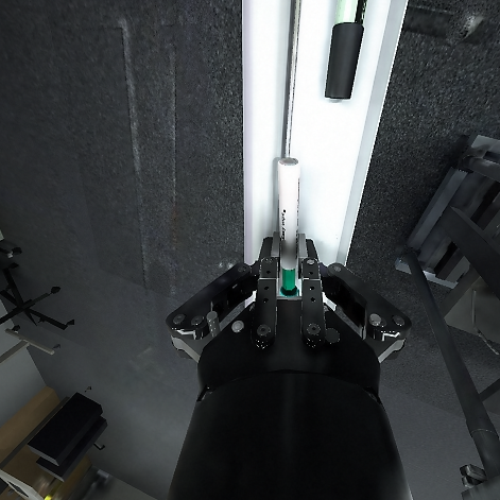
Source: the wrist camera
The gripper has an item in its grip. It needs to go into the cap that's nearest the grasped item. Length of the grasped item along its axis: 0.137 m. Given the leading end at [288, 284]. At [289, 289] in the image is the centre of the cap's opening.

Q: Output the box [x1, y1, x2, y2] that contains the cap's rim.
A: [281, 284, 296, 295]
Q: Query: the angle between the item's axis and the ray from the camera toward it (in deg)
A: 37 degrees
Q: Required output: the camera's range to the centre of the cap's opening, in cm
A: 24.2 cm
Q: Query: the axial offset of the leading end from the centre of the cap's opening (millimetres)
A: 3 mm
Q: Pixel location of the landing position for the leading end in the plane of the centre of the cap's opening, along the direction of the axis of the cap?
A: [288, 286]
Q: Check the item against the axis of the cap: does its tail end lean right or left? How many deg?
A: 0 degrees
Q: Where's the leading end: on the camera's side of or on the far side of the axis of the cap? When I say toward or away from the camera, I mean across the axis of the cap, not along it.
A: far side
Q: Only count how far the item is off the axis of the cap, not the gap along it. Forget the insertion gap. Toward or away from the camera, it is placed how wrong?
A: Too far away from the camera
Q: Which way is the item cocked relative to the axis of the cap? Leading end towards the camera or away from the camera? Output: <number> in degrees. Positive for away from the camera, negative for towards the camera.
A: 9
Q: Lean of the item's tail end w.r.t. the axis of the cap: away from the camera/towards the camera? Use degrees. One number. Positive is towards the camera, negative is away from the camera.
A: 9
